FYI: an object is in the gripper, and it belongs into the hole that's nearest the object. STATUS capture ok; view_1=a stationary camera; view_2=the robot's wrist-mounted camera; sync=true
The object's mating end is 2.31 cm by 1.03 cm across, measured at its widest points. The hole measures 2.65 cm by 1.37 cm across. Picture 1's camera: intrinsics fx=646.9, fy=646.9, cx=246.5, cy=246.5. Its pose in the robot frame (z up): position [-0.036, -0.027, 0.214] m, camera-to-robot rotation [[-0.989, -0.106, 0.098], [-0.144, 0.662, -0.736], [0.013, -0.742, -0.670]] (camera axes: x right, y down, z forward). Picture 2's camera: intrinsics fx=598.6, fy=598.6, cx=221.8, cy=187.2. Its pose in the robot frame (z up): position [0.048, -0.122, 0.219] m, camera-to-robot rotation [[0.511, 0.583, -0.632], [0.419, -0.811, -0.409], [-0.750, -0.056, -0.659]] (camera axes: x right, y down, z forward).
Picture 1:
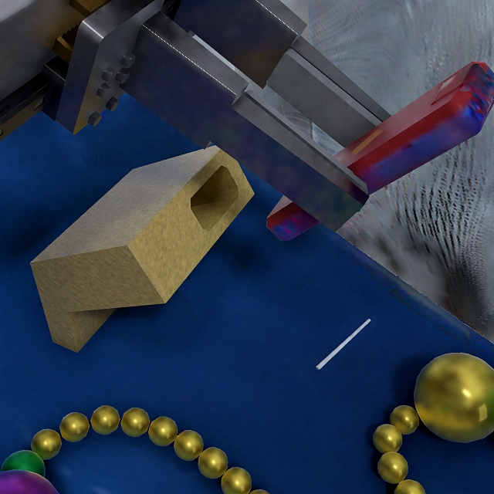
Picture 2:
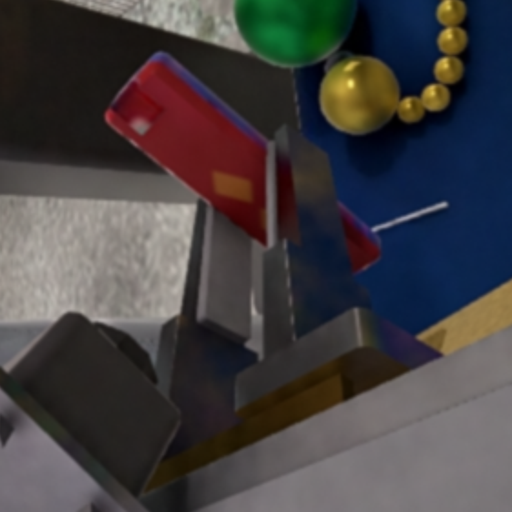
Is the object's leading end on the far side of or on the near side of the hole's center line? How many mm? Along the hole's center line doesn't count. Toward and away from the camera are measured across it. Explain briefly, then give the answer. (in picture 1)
Picture 1: leading end at [286, 214], hole at [215, 197]
Picture 2: leading end at [353, 268], hole at [405, 361]
Let g be the gap along the axis, d the offset away from picture 1's camera, and s the offset downward in picture 1
s ≈ 10.3 mm
In picture 1 it looks 21.8 mm out along the axis: 0.76 g + 0.65 d - 0.02 s = 21.8
In picture 2 it looks 27.1 mm out along the axis: 0.94 g + 0.29 d + 0.16 s = 27.1
Solving: g = 26.0 mm, d = 3.4 mm
So: far side, 3.4 mm

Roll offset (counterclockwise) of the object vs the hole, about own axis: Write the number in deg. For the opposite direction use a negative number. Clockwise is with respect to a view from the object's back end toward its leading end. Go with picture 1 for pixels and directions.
3

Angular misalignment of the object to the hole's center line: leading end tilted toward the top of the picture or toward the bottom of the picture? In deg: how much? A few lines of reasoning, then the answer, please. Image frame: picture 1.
Leading end at [286, 214]
50 mm back along its center line: [393, 147]
If it were straight, that would be at [429, 187]
The difference has a component of 46.3 px toward the top of the picture
At about 3.61 px/mm, that's 46.3 / 3.61 = 12.8 mm
Its back end leans asin(12.8 / 50) = 15° that way, so its leading end points toward the bottom of the picture
So: down, 15°

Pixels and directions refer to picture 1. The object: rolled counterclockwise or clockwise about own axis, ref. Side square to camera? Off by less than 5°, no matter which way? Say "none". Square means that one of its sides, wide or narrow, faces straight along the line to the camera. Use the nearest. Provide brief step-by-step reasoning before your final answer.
Across its leading end, its midline runs from [276, 204] to [296, 223]
Square to the camera, that would run from [279, 202] to [293, 225]
So it's rolled about 17° counterclockwise
So: counterclockwise

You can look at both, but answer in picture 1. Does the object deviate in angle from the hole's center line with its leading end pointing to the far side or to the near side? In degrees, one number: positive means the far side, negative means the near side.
14

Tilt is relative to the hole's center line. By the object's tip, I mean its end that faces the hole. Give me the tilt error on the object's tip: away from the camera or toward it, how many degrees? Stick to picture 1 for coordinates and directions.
Away from the camera, 14°
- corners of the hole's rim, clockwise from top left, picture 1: [224, 162], [241, 193], [206, 235], [186, 202]
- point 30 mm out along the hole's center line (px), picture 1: [284, 182]
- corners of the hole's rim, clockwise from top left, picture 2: [377, 366], [448, 324], [439, 355], [364, 396]
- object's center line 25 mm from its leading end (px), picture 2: [289, 215]
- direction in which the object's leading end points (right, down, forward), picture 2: [0.75, 0.61, 0.27]
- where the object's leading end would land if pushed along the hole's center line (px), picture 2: [418, 335]
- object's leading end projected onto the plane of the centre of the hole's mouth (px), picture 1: [227, 224]

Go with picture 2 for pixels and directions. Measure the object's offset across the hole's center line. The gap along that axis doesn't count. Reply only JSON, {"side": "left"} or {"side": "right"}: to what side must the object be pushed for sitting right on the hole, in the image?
{"side": "left"}

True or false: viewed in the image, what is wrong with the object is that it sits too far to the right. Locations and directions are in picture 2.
True

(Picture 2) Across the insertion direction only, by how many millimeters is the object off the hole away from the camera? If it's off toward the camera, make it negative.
+8.2 mm

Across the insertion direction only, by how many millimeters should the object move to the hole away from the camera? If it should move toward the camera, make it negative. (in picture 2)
-8.2 mm
